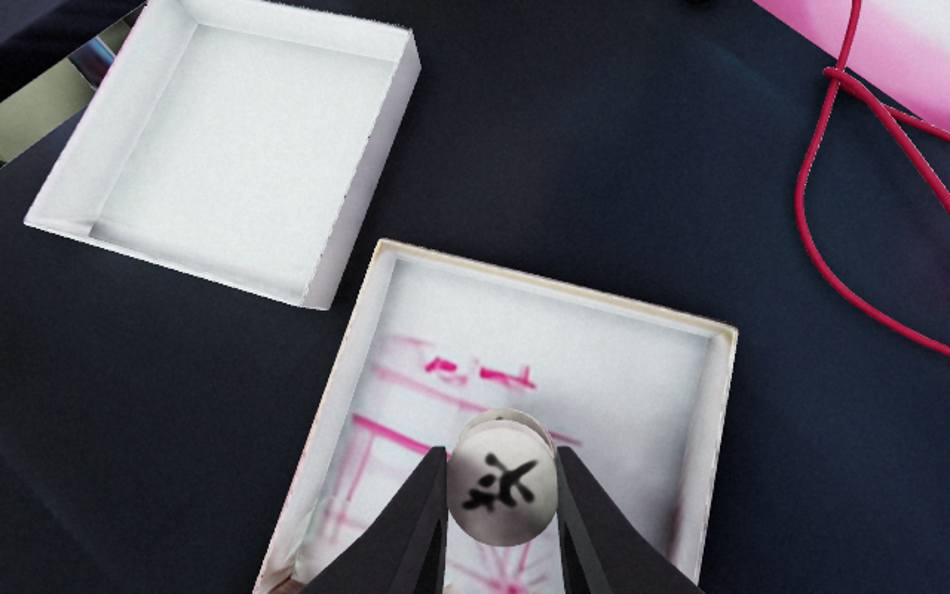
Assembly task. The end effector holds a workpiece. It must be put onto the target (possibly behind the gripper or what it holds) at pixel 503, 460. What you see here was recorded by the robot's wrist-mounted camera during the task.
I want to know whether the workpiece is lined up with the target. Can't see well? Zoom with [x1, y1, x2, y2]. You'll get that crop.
[390, 334, 650, 594]
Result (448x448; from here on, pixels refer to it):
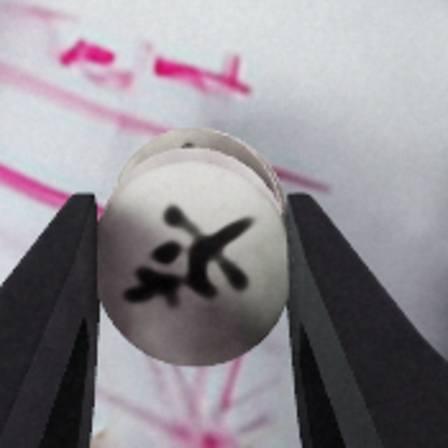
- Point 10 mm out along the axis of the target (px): (192, 224)
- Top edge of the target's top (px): (193, 127)
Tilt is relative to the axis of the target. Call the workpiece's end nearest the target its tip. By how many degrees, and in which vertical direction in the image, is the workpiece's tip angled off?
10° up
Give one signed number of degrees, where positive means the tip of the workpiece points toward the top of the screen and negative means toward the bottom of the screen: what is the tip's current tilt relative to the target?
10
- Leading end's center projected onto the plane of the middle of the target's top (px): (194, 235)
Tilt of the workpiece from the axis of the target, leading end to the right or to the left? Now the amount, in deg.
Left, 2°
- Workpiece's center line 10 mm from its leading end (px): (192, 263)
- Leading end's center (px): (192, 240)
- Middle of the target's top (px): (194, 218)
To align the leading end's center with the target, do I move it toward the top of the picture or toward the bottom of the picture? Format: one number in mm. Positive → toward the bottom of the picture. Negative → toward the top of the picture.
-2.4
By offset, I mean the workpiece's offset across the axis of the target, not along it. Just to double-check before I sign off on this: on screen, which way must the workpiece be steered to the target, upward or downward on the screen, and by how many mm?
Upward, 2.4 mm
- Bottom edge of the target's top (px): (195, 314)
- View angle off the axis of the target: 5°
